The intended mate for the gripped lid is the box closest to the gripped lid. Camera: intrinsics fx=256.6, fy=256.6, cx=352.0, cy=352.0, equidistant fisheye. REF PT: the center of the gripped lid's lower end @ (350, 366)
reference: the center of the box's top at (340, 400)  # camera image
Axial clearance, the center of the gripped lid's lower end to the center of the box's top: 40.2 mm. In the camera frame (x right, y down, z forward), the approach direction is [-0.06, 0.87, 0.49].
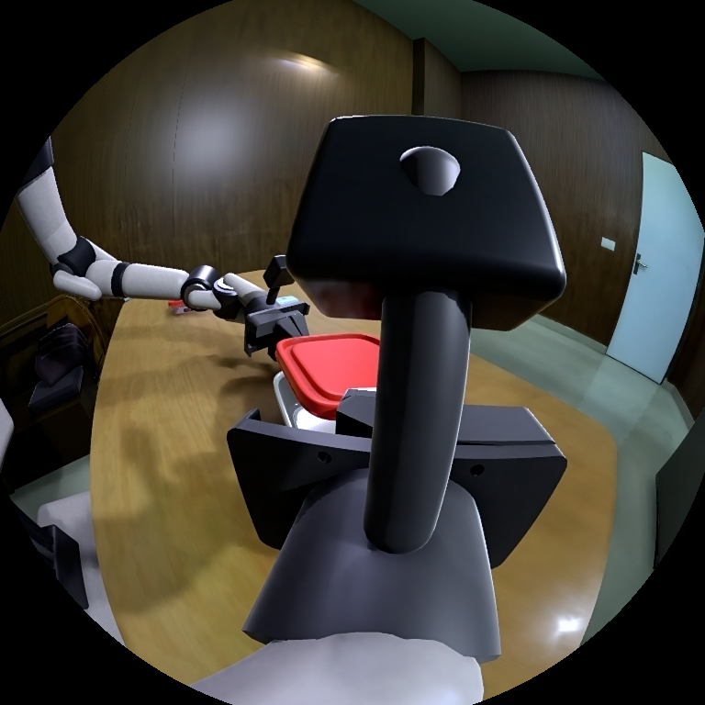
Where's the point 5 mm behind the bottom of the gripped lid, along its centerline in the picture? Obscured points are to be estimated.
(350, 361)
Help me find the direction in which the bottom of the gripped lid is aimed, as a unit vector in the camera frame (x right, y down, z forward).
[-0.05, 0.94, 0.33]
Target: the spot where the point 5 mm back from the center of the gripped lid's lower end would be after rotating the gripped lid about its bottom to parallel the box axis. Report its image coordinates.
(350, 361)
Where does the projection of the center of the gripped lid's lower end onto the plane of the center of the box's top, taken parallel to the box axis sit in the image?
(347, 400)
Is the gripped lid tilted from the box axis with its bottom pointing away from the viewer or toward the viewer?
toward
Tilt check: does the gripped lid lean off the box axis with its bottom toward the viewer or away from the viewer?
toward
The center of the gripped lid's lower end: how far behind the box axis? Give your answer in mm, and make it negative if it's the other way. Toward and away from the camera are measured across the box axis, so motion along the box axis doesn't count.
0.6
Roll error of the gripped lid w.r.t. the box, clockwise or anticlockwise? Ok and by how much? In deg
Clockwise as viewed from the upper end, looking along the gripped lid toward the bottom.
0°
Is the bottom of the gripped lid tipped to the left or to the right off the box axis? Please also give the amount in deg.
right, 1°
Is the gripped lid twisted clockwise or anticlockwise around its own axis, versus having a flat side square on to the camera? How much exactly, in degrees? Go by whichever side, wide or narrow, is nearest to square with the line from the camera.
anticlockwise, 27°
